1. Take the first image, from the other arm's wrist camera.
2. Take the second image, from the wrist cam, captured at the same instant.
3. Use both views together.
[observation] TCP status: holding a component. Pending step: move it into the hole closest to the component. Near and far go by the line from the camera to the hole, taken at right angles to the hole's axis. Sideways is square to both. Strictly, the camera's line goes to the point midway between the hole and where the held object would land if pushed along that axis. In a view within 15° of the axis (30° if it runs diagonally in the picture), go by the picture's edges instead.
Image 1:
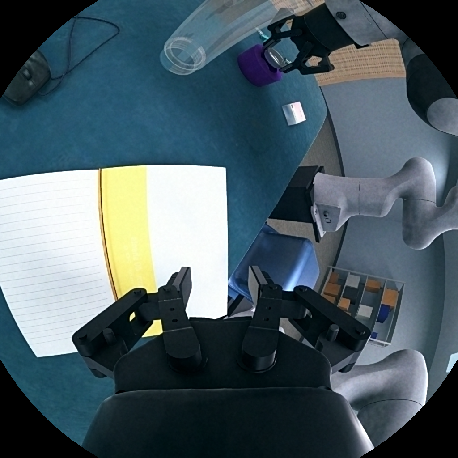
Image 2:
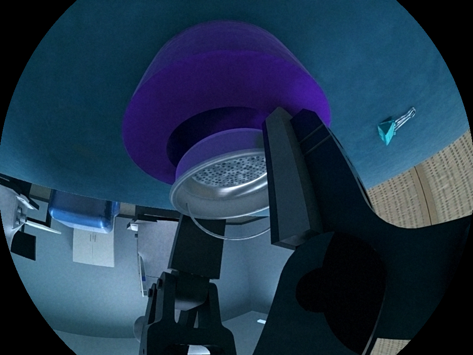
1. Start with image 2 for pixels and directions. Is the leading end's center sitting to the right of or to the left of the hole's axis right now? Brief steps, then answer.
Leading end at [233, 164], hole at [229, 154]
Gap along the axis ≈ 5.3 mm
Pushed straight in, it lands at [232, 153]
Its miss has a component of 2.9 px to the right
Scale that way ≈ 2.31 px/mm
Offset = 2.9 / 2.31 = 1.3 mm
=> Right
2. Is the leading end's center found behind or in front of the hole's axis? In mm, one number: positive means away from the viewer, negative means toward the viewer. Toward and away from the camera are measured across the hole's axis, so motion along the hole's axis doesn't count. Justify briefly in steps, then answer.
Image 2: leading end at [233, 164], hole at [229, 154]
Image 1: leading end at [271, 60], hole at [269, 61]
Let g be the gap along the axis, d the offset away from image 2's camera, and s the offset to the right in image 2
s ≈ 1.3 mm
In image 2 it looks 4.3 mm out along the axis: 0.84 g + 0.54 d - 0.01 s = 4.3
In image 1 it looks -1.0 mm across the axis (down is positive): 0.82 d - 0.57 s = -1.0
Solving: g = 5.3 mm, d = -0.3 mm
=> -0.3
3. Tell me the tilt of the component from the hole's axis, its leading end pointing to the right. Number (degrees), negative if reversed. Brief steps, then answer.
Leading end at [233, 164]
30 mm back along its center line: [250, 235]
If it were straight, that would be at [242, 238]
The difference has a component of 7.2 px to the right
At about 2.87 px/mm, that's 7.2 / 2.87 = 2.5 mm
Its back end leans asin(2.5 / 30) = 5° that way, so its leading end points to the left
=> -5
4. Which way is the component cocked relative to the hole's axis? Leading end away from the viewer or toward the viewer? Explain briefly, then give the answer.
If it were straight, the component would be seen about 61° from end-on
It's seen about 56° from end-on
Its back end leans 61 - 56 = 5° toward the viewer, so its leading end points away from the viewer
=> Away
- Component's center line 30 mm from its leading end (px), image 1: [283, 53]
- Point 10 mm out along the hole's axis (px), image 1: [273, 60]
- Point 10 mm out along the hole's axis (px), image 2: [231, 175]
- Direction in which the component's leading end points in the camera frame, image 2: [-0.19, -0.85, 0.50]
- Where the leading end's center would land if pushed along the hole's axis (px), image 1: [269, 61]
